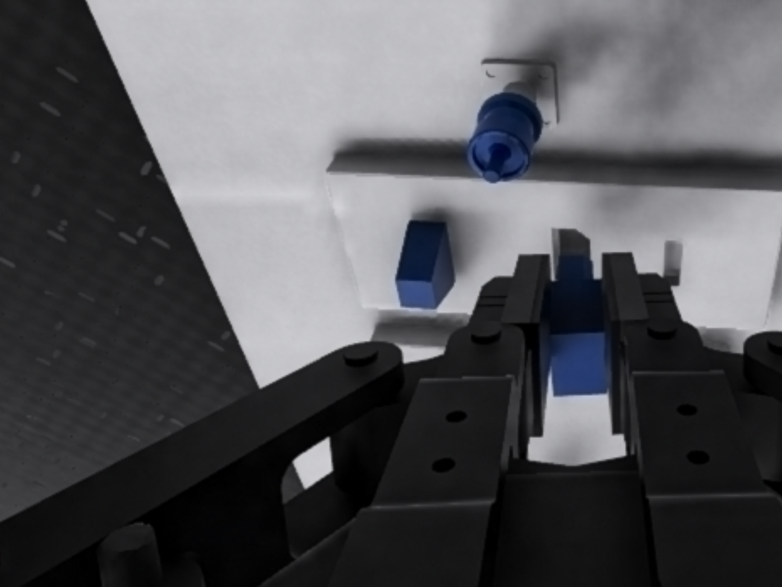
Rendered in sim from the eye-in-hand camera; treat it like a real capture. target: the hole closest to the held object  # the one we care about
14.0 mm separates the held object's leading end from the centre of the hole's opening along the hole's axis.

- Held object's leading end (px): (577, 279)
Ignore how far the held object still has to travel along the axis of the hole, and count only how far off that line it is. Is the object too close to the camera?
Yes.
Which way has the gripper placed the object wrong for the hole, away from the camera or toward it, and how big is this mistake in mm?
Toward the camera, 6 mm.
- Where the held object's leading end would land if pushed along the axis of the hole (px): (583, 241)
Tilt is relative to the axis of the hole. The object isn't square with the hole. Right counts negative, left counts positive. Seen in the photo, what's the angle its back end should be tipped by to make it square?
6.8°
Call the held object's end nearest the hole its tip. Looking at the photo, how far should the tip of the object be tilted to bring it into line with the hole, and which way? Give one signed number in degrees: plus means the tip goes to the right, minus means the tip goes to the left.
6.8°
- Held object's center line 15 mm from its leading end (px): (577, 327)
